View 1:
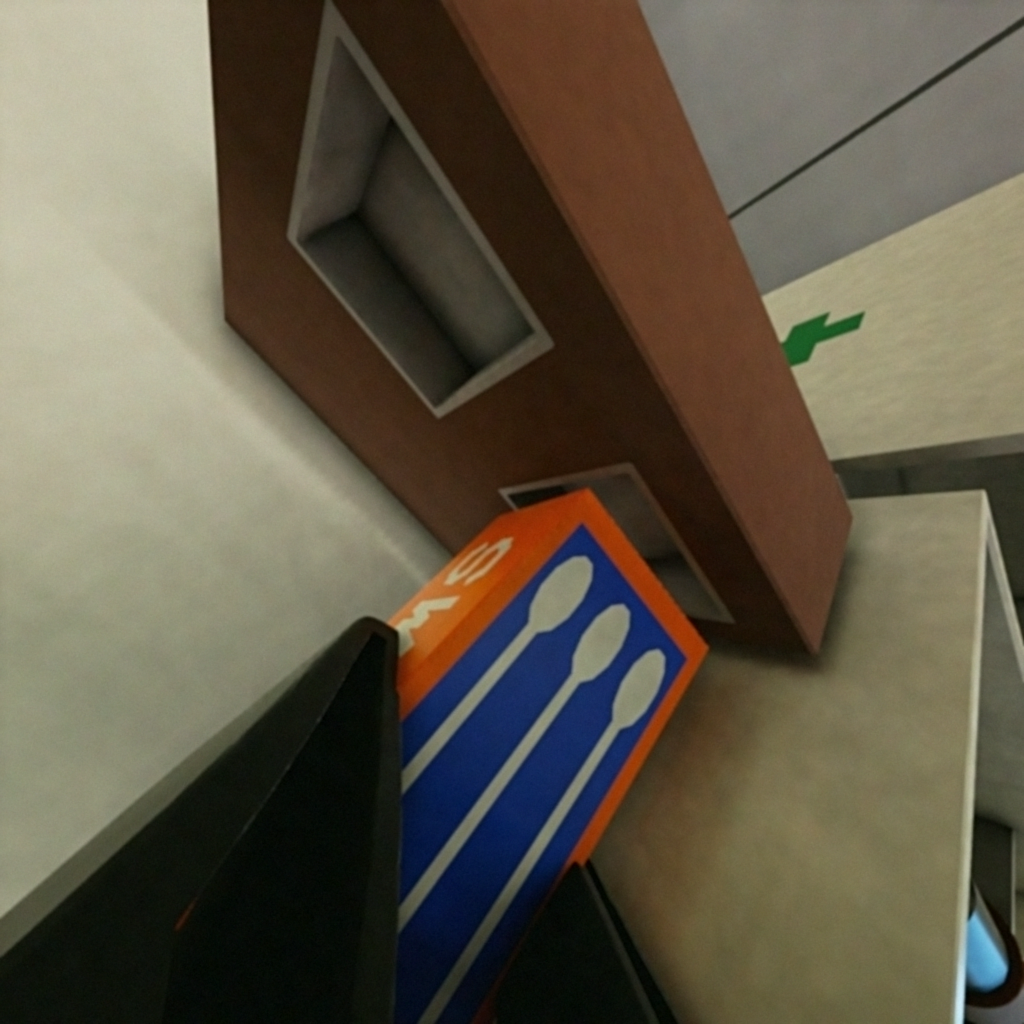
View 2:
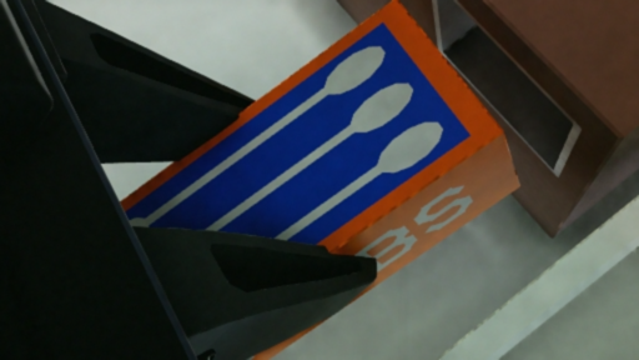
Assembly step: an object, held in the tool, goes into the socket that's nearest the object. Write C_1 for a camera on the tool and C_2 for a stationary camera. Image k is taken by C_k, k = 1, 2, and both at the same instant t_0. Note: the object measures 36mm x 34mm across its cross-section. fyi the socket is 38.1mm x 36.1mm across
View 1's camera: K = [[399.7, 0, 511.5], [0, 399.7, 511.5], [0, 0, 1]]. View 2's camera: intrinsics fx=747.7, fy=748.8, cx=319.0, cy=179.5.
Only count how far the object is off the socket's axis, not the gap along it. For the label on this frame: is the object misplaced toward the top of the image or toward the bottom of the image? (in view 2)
Top
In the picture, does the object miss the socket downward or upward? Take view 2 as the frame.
It misses upward in the picture.
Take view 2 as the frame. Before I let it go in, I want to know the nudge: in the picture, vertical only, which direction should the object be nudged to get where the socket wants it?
Down
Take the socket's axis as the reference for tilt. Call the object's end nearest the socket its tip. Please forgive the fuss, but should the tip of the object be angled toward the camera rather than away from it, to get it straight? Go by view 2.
No
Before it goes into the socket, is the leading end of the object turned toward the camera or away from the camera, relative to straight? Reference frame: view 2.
toward
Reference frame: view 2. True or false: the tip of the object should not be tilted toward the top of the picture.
False
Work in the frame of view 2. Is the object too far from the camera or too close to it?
Too close to the camera, by 1.8 mm.
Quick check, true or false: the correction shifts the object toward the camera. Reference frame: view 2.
False
